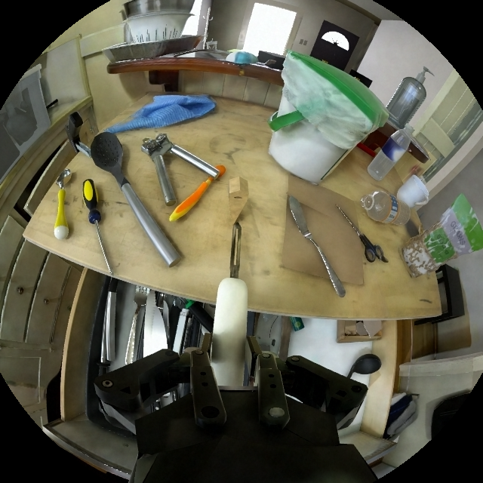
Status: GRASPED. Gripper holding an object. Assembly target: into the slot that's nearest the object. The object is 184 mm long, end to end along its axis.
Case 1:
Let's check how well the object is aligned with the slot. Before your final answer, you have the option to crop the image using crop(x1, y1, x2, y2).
crop(170, 150, 270, 250)
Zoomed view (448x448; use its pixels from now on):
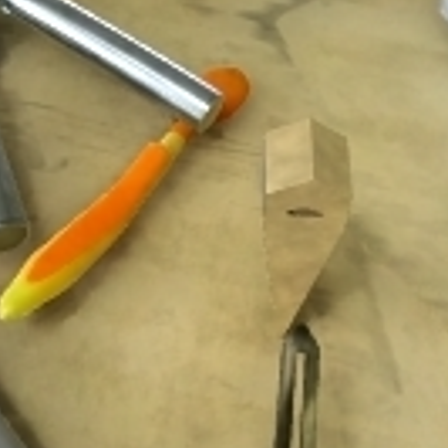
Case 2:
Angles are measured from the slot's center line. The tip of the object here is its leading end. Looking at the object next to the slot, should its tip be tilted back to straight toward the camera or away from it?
Its tip should be tilted back toward the camera.
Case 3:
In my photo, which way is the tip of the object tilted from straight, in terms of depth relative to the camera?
Away from the camera
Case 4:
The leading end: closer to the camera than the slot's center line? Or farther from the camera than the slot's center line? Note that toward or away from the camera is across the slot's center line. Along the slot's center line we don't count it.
farther
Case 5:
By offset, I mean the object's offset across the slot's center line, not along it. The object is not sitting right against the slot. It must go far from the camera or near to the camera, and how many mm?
Near to the camera, by 5 mm.
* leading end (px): (303, 323)
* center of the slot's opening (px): (306, 212)
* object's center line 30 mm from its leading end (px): (294, 424)
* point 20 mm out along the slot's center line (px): (309, 270)
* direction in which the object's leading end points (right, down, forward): [0.06, -0.85, 0.52]
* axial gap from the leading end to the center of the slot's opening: 33 mm
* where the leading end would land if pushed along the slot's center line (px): (299, 223)
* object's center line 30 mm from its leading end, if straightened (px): (307, 429)
